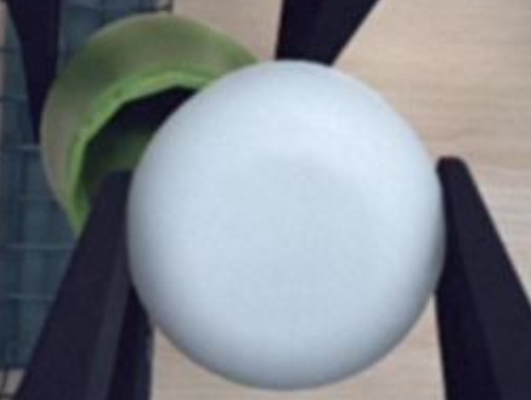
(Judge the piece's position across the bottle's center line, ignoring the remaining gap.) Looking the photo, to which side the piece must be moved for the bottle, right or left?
Left

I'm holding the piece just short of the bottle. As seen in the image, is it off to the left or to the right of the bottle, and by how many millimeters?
To the right, 16 mm

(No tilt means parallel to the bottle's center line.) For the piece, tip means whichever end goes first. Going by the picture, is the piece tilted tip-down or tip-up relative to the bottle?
tip-up

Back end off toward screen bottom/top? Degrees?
Toward screen bottom, 2.2°

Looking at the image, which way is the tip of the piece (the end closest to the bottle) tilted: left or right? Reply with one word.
right

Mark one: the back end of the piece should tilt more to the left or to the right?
right
